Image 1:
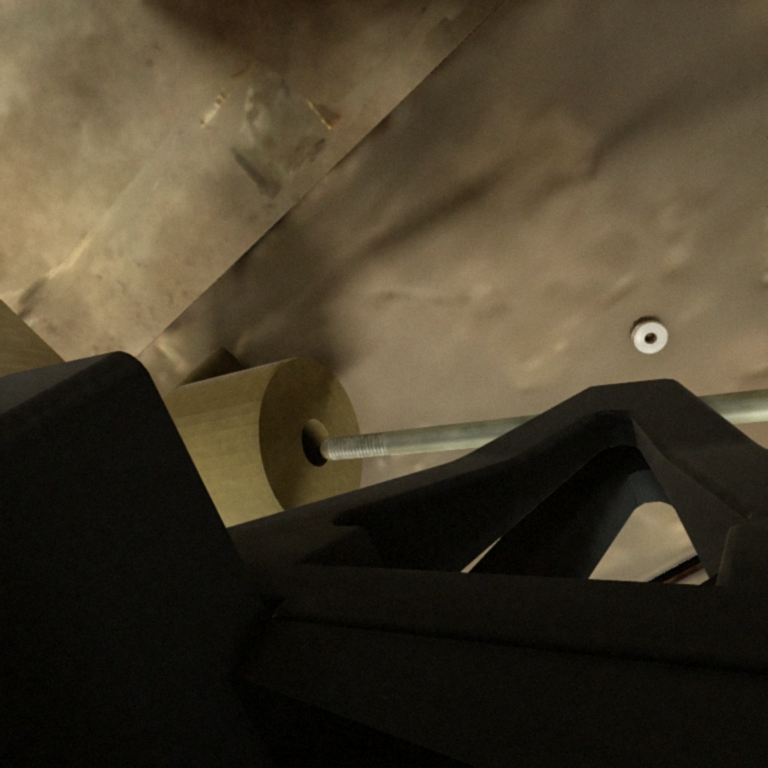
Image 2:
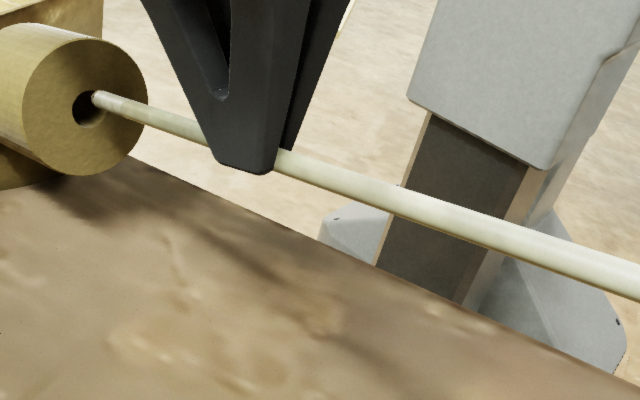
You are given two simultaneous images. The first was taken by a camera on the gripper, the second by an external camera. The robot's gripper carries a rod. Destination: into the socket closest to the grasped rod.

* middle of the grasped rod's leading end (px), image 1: x=323, y=449
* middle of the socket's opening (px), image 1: x=316, y=442
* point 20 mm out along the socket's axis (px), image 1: x=397, y=428
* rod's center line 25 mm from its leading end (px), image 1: x=432, y=438
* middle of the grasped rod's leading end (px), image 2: x=96, y=97
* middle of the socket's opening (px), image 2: x=89, y=109
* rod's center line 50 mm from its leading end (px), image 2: x=213, y=137
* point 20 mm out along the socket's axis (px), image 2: x=132, y=125
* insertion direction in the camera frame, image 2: [-0.75, -0.29, 0.60]
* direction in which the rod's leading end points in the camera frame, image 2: [-0.72, -0.27, 0.64]
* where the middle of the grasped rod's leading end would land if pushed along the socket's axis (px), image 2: x=88, y=94
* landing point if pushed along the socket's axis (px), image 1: x=307, y=452
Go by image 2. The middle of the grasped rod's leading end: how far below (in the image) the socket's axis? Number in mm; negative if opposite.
-3.5
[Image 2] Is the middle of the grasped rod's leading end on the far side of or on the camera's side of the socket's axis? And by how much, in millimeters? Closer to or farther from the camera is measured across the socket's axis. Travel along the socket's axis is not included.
camera's side, 1.8 mm
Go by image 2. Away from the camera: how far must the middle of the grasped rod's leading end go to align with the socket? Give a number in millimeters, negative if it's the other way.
1.8
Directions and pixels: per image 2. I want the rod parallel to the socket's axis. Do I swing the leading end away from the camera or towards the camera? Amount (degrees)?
towards, 3°
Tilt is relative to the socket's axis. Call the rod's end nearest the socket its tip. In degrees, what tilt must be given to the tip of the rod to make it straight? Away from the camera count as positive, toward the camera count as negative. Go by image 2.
-3°
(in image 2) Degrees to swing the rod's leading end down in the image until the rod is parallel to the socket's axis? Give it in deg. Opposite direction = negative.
0
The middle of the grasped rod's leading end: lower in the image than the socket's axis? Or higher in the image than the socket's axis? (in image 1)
lower
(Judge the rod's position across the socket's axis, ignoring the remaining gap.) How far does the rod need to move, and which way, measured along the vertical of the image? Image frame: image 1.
1.7 mm toward the top
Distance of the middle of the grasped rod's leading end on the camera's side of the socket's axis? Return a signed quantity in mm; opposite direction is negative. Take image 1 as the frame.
3.5
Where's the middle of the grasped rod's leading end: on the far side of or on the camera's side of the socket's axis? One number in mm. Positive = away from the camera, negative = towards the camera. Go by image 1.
-3.5
